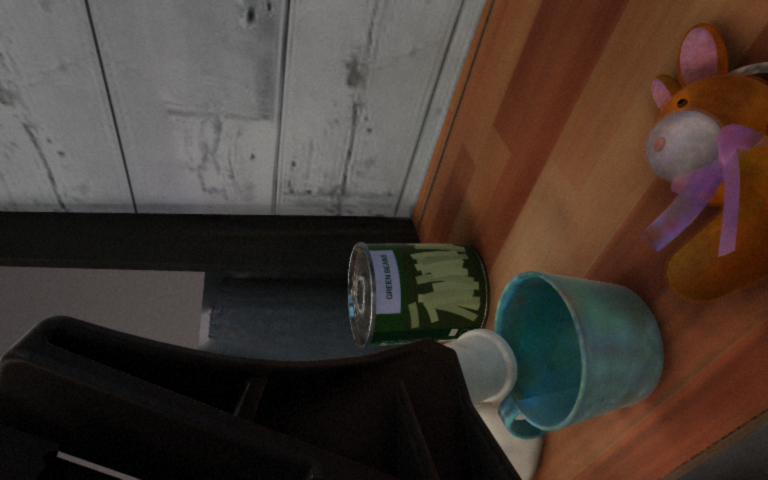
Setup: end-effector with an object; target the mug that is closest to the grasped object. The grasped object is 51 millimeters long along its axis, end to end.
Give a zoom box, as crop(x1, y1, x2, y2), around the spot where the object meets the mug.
crop(380, 200, 660, 480)
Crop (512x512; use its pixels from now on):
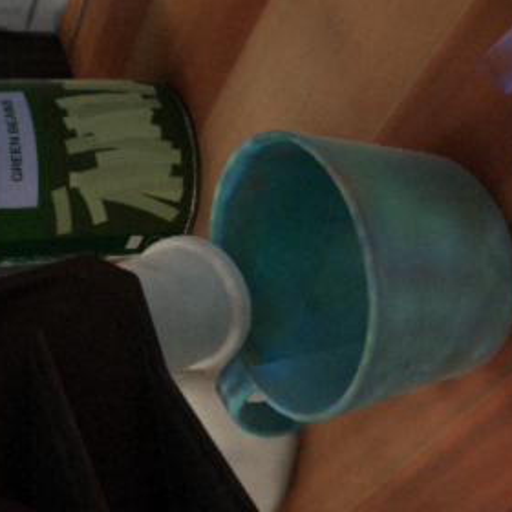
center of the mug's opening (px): x=277, y=271
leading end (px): x=193, y=299
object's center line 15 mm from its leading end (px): x=157, y=313
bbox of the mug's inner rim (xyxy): [211, 138, 366, 413]
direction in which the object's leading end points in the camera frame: [0.68, -0.01, 0.74]
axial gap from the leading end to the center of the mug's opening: 0.79 cm
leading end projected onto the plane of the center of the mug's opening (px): x=224, y=296
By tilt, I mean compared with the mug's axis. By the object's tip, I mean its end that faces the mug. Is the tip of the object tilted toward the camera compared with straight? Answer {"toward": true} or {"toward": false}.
{"toward": false}
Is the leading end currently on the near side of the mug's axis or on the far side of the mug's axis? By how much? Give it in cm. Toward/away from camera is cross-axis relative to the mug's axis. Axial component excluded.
far side, 2.36 cm
